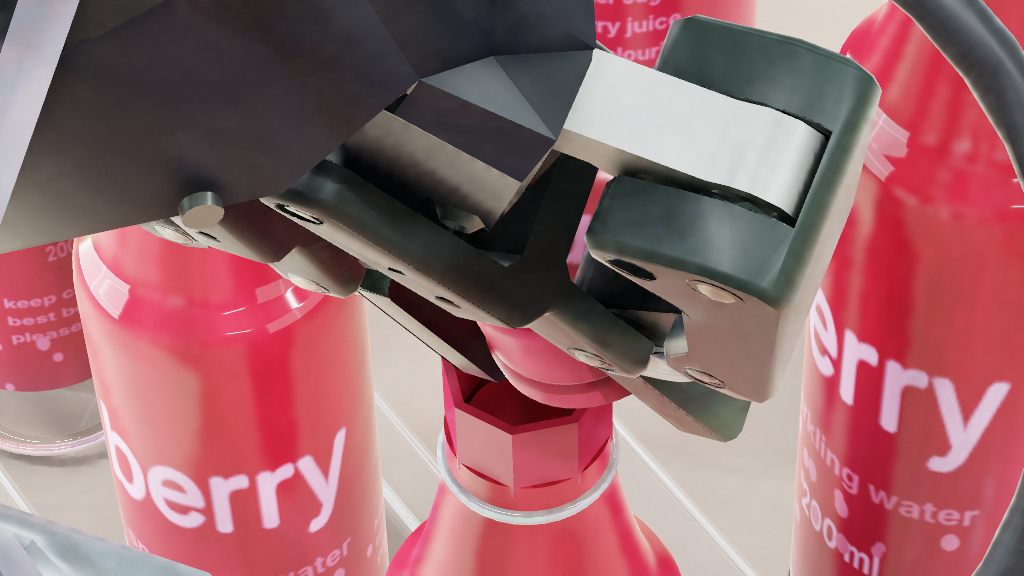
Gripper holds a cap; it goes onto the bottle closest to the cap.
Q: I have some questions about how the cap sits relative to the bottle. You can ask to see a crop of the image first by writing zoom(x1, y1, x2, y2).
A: zoom(280, 6, 850, 576)
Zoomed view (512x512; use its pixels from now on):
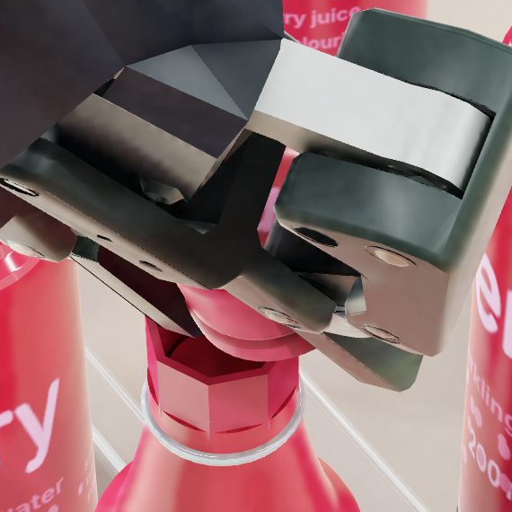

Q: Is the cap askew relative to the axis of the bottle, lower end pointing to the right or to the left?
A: Right

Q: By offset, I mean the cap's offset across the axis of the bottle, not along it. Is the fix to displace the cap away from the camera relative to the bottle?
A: Yes

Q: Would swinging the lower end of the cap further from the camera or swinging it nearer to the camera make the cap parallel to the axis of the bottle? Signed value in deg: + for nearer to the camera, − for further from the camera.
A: 4.5

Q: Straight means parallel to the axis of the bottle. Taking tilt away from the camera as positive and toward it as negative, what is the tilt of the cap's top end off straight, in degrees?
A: -4.5°

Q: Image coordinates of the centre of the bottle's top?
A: [221, 324]

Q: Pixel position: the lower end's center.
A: [283, 278]

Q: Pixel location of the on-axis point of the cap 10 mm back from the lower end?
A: [262, 241]

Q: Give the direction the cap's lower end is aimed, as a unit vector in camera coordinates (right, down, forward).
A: [0.33, 0.55, 0.77]

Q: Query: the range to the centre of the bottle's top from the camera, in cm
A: 44.2 cm

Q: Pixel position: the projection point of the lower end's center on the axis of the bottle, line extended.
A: [219, 259]

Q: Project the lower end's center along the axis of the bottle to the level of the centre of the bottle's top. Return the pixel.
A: [283, 343]

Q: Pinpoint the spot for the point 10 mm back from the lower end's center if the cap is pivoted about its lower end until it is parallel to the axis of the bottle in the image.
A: [283, 234]
